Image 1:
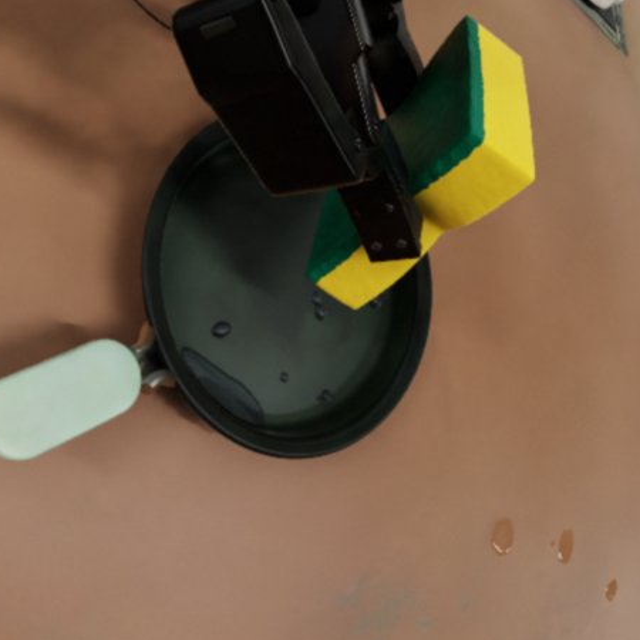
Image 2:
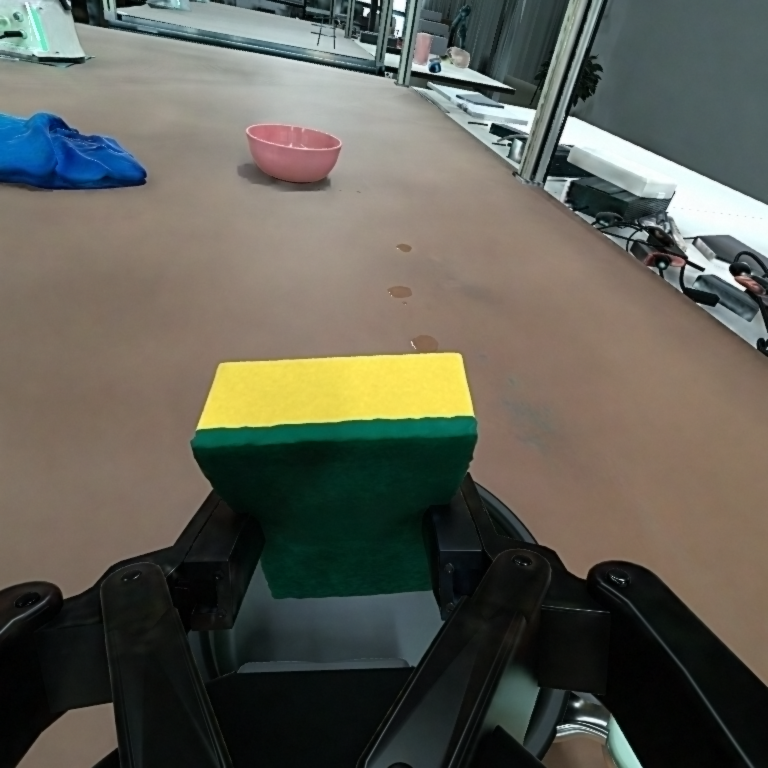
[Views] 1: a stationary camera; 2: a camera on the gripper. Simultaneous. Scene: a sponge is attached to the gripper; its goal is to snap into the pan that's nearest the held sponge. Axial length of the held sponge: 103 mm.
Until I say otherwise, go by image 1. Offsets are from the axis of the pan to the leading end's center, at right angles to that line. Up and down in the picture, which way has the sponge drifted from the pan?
Up
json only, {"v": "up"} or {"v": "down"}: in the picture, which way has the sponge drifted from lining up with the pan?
{"v": "up"}
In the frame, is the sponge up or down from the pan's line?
It's up from the line in the frame.
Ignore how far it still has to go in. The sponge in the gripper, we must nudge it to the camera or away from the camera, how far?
To the camera, 12 mm.
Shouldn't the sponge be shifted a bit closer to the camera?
Yes
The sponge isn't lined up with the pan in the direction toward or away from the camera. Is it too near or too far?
Too far
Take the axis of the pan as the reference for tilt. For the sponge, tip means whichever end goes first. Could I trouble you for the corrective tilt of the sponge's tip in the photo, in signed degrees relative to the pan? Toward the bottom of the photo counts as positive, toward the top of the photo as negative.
-14°
